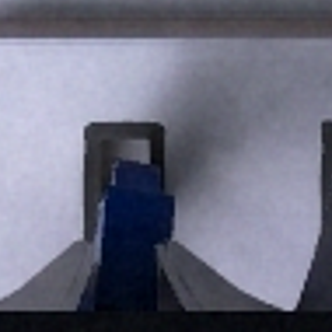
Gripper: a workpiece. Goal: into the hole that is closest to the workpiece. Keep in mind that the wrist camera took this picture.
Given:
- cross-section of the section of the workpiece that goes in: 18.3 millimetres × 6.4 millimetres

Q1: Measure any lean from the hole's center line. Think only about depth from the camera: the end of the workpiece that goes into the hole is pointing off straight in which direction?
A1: Toward the camera

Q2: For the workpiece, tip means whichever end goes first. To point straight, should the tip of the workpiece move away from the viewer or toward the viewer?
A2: away

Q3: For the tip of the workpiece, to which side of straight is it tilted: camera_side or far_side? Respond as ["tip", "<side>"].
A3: ["tip", "camera_side"]

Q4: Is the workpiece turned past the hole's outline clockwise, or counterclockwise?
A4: clockwise

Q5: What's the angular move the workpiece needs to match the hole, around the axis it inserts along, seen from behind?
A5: 10.1 degrees counterclockwise

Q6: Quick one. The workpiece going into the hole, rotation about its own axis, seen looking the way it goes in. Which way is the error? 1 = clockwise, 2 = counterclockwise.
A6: 1

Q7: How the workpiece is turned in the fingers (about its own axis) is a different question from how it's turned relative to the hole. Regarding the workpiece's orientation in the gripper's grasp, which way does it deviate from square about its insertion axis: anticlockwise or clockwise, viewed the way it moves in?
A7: Clockwise

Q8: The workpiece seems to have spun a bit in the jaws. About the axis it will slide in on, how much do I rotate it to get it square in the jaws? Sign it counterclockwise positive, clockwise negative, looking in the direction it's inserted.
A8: 10.1°
